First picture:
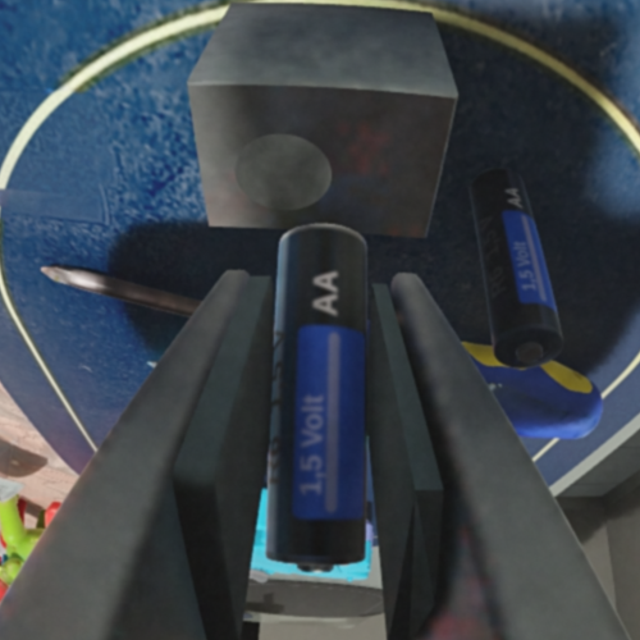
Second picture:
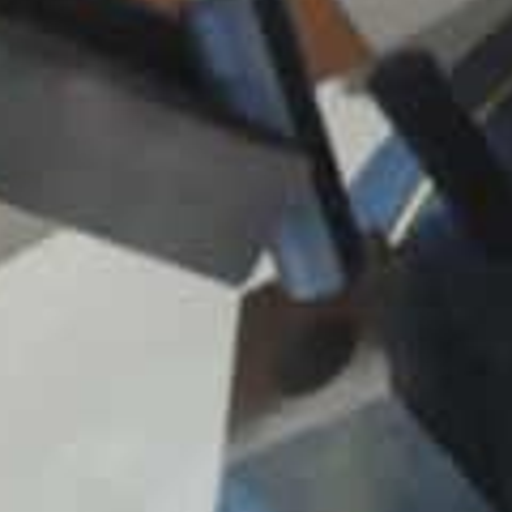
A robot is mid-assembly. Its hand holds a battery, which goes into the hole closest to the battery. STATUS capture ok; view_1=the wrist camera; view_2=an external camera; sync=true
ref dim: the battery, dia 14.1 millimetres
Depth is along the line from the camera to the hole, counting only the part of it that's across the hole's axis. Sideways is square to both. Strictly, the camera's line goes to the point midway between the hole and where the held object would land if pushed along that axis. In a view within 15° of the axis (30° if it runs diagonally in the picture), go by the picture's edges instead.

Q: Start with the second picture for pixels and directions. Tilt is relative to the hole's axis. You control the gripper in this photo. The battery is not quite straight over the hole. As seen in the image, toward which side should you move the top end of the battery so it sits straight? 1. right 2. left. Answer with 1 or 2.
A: 2
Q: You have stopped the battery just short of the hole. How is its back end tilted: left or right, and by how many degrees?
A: Right, 17°
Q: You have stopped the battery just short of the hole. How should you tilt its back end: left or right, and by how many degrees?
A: Left, 17°
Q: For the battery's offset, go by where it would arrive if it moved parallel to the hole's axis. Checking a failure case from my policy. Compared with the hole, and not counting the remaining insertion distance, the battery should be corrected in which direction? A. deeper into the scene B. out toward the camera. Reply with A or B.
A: B
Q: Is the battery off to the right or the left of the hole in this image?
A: The right
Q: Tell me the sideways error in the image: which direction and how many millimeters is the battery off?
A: Right, 10 mm
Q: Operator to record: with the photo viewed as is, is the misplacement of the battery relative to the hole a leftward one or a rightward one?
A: Rightward
